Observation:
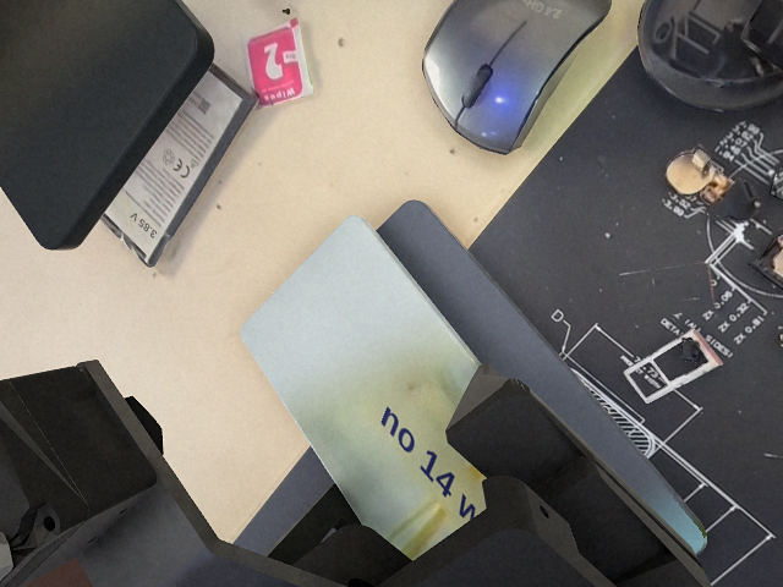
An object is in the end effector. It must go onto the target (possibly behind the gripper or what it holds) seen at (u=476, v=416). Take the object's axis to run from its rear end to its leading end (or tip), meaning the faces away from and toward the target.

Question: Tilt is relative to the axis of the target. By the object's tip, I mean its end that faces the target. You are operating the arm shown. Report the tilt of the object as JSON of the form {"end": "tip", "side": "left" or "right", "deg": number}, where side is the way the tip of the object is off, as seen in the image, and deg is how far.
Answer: {"end": "tip", "side": "right", "deg": 4}
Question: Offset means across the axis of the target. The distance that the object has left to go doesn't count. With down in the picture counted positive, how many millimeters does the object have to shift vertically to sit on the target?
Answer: -6.4 mm
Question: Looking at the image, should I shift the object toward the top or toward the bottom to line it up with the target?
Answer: Shift it toward the top of the image.
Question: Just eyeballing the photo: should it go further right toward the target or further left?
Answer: It should go further right.
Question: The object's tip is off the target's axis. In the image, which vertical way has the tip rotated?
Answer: Down
